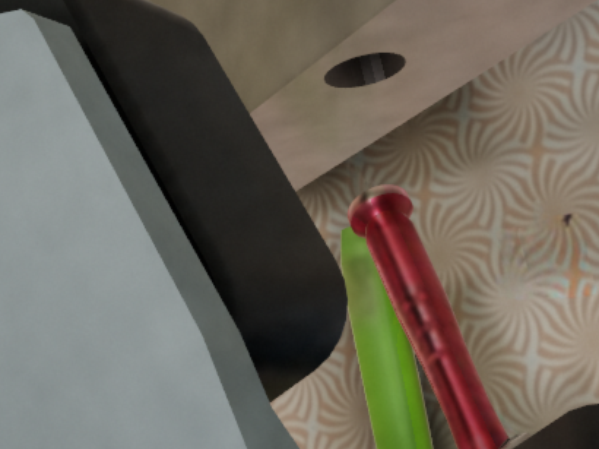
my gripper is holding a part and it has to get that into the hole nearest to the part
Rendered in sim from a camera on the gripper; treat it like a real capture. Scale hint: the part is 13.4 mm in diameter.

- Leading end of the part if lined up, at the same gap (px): (396, 201)
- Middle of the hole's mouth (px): (365, 70)
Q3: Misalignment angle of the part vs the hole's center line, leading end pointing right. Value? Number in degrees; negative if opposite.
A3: -8
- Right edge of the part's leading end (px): (407, 193)
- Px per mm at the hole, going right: 4.6
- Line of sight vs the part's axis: 51°
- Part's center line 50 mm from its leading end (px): (464, 403)
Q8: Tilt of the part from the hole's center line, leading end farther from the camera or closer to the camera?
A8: Farther
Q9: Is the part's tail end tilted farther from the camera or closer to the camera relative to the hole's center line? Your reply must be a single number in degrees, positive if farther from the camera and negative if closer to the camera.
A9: -25
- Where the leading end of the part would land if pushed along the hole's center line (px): (345, 72)
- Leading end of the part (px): (376, 204)
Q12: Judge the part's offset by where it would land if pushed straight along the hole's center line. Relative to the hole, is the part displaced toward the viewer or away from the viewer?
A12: Toward the viewer
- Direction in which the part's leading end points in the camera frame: [-0.31, -0.70, 0.65]
